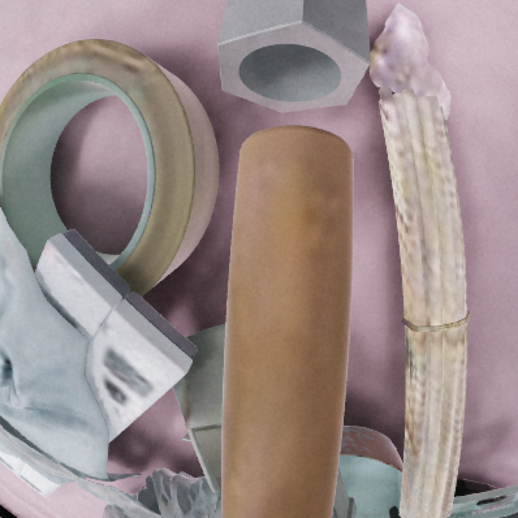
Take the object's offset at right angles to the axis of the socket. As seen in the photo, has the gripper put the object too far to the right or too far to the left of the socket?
It has put it too far to the right.

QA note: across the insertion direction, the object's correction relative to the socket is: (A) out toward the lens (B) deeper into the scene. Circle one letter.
B

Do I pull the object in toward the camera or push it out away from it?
Push it out away from the camera, 1.8 mm.

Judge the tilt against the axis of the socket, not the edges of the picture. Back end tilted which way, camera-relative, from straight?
Toward the camera.

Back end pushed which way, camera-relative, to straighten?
Away from the camera.
